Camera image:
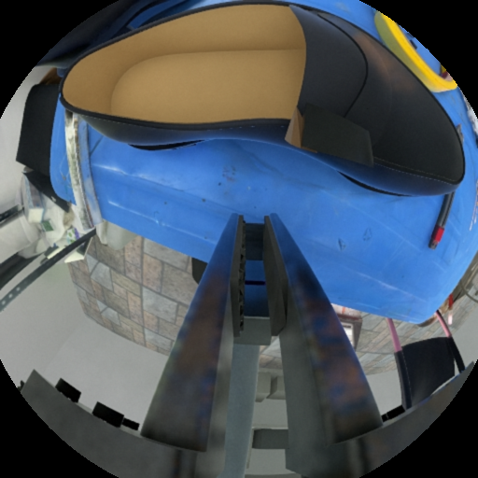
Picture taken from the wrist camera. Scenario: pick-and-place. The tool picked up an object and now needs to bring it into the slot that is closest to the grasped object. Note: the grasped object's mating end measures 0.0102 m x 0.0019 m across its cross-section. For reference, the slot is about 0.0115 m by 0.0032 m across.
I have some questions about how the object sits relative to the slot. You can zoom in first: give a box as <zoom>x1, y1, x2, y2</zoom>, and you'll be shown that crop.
<zoom>210, 220, 310, 320</zoom>
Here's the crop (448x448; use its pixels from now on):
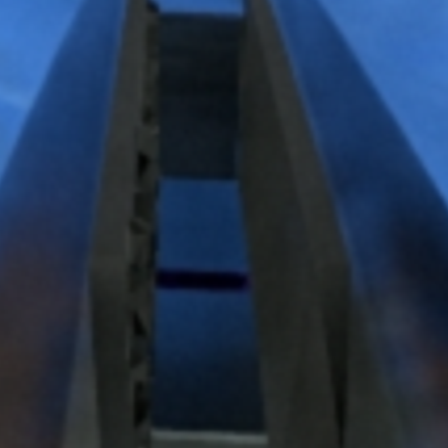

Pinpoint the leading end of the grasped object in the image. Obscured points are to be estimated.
(196, 179)

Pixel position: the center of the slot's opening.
(199, 280)

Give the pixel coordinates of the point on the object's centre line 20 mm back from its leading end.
(201, 14)

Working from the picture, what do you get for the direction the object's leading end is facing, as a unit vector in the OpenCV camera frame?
[0.01, 0.90, 0.44]

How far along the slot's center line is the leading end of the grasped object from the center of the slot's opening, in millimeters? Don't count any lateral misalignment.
13 mm

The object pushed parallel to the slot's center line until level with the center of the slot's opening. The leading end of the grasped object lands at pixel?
(193, 269)

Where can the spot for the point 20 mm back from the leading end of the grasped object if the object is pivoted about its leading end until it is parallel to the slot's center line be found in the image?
(199, 14)

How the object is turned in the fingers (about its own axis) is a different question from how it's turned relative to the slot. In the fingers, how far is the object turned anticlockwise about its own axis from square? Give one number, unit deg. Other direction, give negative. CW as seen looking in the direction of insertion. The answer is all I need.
-4

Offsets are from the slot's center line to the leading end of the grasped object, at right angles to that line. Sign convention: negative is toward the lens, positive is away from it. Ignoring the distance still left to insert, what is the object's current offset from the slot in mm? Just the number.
2

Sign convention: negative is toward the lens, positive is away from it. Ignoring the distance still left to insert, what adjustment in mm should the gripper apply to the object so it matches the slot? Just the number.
-2

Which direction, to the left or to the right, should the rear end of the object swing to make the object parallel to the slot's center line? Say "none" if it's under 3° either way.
none

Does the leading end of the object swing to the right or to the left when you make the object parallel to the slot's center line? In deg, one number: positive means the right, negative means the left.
0

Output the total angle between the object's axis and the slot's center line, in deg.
1°
